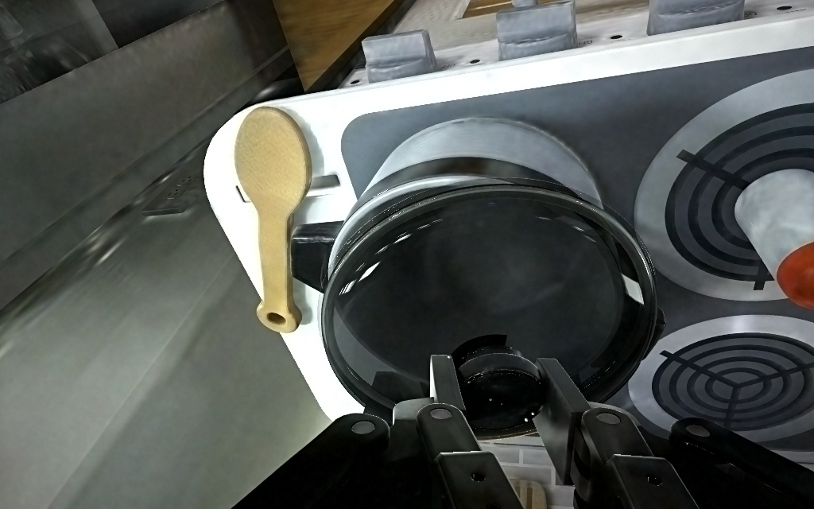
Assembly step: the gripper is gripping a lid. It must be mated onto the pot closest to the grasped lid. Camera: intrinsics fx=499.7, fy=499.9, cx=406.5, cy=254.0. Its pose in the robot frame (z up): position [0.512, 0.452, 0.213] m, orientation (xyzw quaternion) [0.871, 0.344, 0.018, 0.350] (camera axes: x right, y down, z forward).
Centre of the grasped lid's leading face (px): [483, 321]
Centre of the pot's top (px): [466, 305]
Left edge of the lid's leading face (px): [318, 318]
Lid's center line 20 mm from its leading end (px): [491, 363]
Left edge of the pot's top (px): [327, 283]
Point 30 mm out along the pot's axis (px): [457, 360]
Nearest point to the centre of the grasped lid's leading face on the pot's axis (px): [459, 350]
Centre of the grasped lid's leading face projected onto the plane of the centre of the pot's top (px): [489, 277]
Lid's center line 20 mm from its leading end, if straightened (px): [477, 364]
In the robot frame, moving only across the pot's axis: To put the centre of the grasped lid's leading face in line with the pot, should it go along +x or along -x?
+x
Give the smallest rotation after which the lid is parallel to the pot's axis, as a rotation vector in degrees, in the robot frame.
[10, -8, 0]
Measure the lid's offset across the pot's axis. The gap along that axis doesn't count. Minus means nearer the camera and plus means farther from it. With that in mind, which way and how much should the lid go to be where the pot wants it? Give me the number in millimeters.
+18.2 mm
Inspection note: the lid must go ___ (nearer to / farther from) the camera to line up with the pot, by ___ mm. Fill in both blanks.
Farther from, 18.2 mm
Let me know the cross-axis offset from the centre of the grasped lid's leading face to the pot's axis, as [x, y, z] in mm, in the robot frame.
[5.3, -19.0, 0.0]
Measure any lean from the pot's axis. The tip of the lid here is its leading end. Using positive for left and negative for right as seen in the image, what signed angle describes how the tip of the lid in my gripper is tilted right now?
12°
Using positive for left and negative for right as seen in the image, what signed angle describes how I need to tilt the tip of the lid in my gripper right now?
-12°
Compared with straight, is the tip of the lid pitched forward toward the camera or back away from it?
The tip is pitched back away from the camera.
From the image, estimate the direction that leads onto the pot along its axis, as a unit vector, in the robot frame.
[0.00, 0.00, -1.00]
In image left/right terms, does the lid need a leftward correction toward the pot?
Yes
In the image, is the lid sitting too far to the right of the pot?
Yes
